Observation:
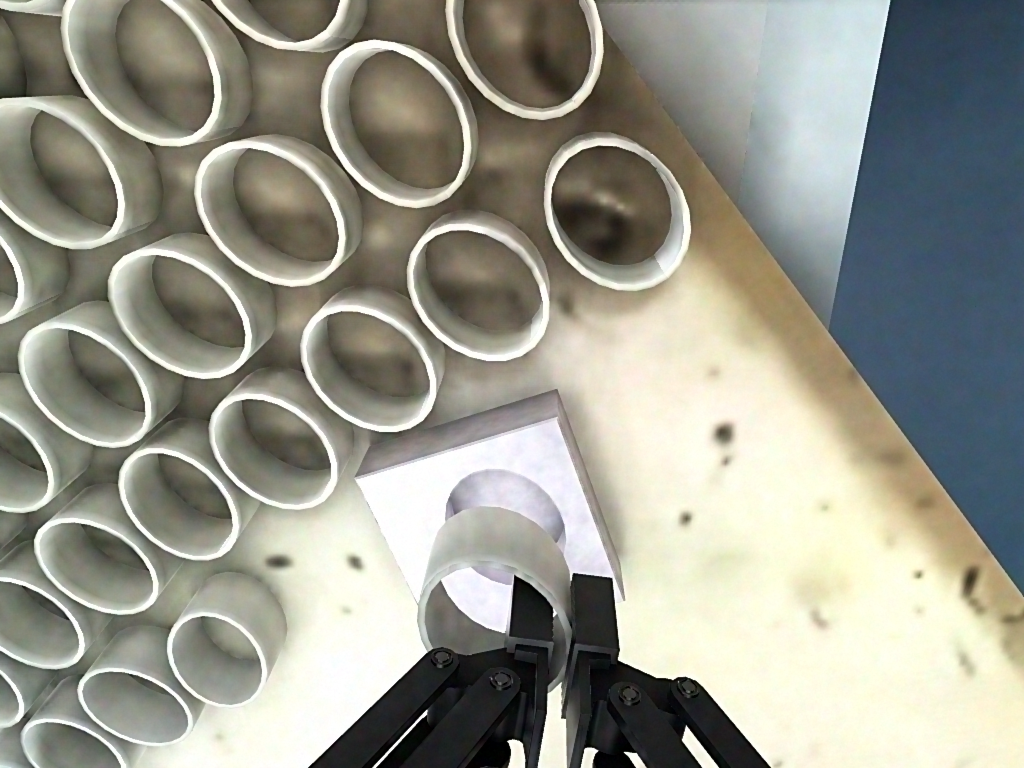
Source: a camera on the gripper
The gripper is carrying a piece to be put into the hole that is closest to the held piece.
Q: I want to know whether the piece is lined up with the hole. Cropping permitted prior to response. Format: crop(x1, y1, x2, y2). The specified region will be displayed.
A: crop(360, 260, 730, 630)
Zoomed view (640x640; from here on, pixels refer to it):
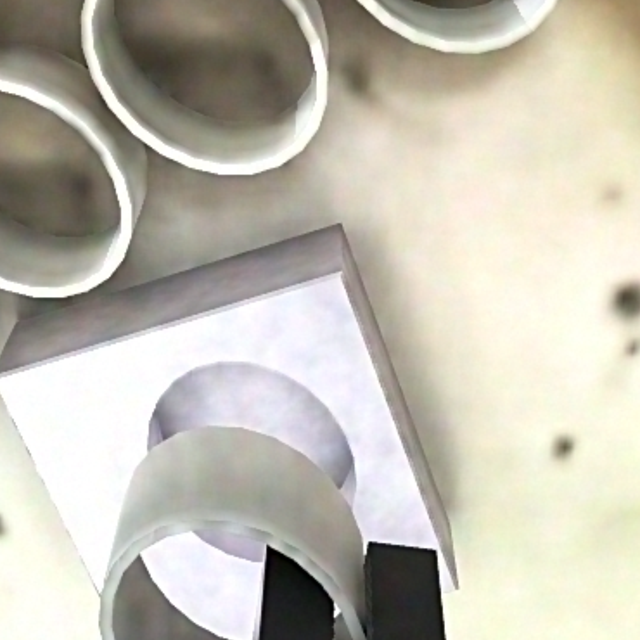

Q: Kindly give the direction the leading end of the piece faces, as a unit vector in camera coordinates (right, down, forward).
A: [0.04, -0.39, 0.92]

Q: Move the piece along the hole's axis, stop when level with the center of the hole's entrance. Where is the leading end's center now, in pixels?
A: (257, 403)

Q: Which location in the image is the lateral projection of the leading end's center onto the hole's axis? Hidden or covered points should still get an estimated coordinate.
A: (237, 613)

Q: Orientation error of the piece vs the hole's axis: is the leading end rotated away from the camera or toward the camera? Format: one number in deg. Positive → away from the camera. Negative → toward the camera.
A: 0

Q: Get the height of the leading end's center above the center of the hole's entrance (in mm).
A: 32.0 mm

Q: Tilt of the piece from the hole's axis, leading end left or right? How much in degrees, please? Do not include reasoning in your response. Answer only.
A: 0 deg

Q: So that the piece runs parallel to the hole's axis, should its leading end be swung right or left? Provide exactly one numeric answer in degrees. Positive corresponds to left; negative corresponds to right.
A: 0

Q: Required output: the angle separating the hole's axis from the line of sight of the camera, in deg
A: 34 deg

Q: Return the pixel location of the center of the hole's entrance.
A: (252, 465)

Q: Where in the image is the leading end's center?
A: (244, 544)

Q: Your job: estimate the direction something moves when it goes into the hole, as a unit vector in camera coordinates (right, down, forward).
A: [0.05, -0.39, 0.92]

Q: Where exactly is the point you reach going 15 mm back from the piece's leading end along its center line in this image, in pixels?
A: (236, 630)

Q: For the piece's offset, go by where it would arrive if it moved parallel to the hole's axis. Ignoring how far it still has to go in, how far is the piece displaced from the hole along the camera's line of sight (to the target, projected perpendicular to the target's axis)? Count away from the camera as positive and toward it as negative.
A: -10.5 mm

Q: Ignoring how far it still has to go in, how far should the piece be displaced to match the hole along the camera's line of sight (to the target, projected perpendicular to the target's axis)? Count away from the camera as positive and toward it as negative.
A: +10.5 mm
